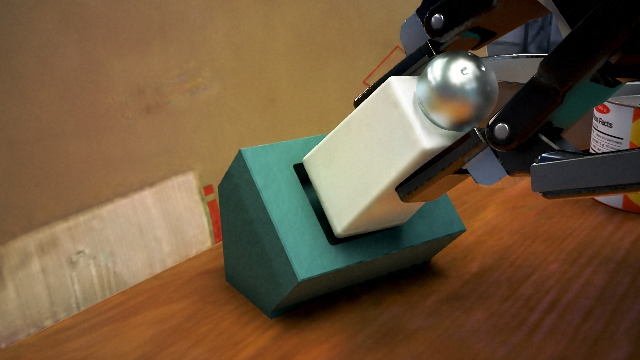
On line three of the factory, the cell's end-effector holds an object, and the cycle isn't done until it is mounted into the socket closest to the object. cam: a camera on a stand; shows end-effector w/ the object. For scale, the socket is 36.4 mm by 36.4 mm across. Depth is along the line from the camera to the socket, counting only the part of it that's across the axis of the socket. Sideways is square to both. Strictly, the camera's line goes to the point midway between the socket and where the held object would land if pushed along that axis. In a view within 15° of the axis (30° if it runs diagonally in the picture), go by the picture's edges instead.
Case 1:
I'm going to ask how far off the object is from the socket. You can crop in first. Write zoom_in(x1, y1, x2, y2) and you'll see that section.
zoom_in(270, 40, 580, 350)
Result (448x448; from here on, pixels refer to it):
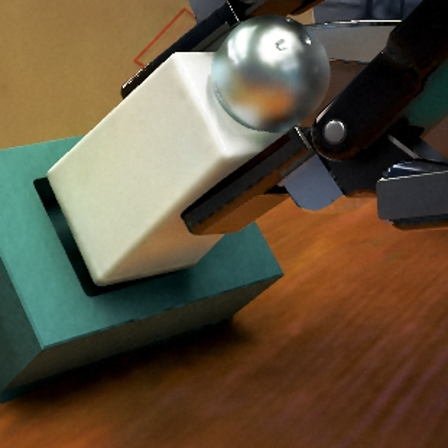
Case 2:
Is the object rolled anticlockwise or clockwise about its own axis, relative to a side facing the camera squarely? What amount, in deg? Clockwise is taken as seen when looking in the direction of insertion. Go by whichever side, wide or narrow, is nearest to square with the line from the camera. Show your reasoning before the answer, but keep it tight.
Across its leading end, its midline runs from (94, 167) to (145, 278)
Square to the camera, that would run from (74, 175) to (164, 267)
So it's rolled about 27° clockwise
Final answer: Clockwise, 27°
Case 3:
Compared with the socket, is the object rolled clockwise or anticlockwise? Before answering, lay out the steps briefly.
Across its leading end, its midline runs from (94, 167) to (145, 278)
Matched to the socket, that would run from (92, 167) to (147, 277)
So it's rolled about 2° clockwise
Final answer: Clockwise
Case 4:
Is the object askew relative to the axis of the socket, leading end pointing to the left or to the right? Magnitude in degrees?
Left, 3°
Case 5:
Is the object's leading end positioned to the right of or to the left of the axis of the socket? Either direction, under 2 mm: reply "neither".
neither
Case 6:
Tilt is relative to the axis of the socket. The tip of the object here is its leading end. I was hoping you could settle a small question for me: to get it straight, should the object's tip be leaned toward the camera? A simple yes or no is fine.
No
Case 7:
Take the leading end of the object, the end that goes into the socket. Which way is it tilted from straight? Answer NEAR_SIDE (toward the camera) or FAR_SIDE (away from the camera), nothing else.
NEAR_SIDE
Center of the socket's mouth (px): (113, 224)
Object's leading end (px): (119, 221)
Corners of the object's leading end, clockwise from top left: (43, 173), (141, 161), (193, 268), (94, 289)
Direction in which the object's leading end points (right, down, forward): [-0.47, 0.51, 0.72]
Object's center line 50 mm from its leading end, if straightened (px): (213, 117)
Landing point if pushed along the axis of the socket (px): (115, 226)
